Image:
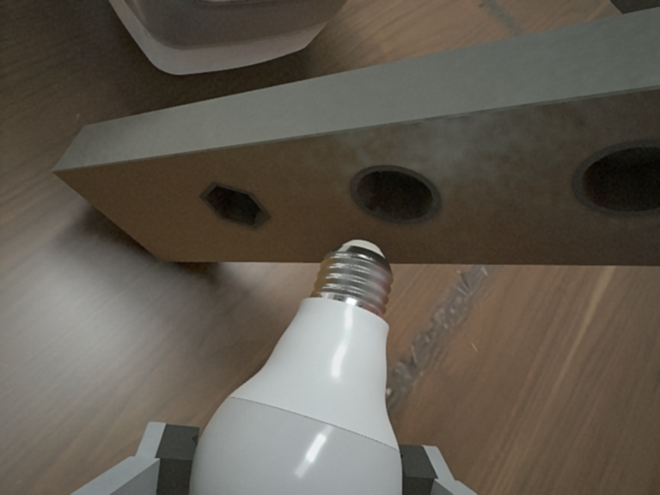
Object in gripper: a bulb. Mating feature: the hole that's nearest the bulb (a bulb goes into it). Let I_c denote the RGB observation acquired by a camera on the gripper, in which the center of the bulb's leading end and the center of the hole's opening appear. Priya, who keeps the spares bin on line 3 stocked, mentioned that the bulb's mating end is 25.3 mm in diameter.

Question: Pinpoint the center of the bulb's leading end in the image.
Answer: x=365, y=242
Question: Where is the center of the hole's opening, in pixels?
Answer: x=394, y=196
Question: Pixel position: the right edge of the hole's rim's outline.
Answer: x=432, y=206
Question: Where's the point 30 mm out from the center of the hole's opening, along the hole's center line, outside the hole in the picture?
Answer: x=375, y=269
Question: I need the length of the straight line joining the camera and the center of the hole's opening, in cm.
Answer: 17.5 cm
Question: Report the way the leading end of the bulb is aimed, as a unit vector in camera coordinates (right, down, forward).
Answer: [0.28, -0.87, 0.39]
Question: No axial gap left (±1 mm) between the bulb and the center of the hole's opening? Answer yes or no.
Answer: No
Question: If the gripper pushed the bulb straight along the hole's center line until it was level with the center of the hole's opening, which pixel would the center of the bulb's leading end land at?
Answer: x=376, y=203
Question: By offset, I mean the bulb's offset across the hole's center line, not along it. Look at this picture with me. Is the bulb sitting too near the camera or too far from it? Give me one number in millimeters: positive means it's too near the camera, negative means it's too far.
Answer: -6.7 mm
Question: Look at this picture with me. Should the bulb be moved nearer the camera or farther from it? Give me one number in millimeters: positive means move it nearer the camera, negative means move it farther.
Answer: +6.7 mm
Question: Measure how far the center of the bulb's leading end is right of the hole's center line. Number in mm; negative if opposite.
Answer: -5.4
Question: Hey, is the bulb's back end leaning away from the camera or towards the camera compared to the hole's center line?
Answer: Away
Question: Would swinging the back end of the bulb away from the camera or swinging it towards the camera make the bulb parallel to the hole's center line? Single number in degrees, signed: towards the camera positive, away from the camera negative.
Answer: +6
